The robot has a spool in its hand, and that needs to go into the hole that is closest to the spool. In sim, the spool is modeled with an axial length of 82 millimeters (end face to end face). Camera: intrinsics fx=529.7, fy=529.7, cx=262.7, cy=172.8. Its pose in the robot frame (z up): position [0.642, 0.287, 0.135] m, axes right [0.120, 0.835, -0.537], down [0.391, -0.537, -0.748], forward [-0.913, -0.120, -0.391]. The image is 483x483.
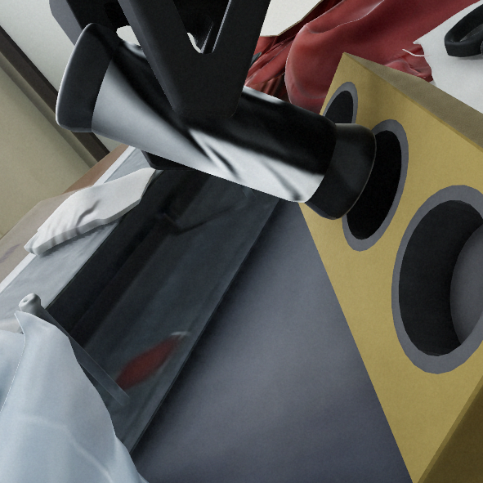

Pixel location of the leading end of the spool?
(352, 174)
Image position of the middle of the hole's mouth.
(371, 184)
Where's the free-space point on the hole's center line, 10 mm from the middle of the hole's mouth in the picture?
(339, 175)
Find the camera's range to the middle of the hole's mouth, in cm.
15.4 cm
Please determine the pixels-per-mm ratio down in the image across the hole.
3.5
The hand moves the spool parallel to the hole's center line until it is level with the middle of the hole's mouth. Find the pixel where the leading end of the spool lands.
(364, 177)
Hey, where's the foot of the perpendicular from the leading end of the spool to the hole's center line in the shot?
(359, 181)
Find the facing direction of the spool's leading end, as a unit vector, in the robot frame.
[0.02, 0.56, -0.83]
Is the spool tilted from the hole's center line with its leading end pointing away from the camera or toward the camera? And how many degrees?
Away, 0.4°
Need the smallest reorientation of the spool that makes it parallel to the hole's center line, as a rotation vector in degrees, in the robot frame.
[4, 1, 1]
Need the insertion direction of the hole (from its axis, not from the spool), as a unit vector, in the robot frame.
[0.00, 0.62, -0.78]
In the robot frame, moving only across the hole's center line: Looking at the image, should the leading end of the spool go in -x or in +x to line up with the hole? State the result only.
+x
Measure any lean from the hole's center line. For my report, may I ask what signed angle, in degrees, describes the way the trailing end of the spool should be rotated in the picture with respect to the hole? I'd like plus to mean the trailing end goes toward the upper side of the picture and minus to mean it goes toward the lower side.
-4.1°
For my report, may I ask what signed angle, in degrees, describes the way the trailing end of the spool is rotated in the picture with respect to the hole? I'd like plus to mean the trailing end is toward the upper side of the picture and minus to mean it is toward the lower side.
+4.1°
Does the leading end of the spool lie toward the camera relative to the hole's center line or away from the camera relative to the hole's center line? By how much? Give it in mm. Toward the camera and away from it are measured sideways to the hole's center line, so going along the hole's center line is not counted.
Away, 6.3 mm
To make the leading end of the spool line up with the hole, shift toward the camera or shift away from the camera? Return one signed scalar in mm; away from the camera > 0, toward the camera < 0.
-6.3
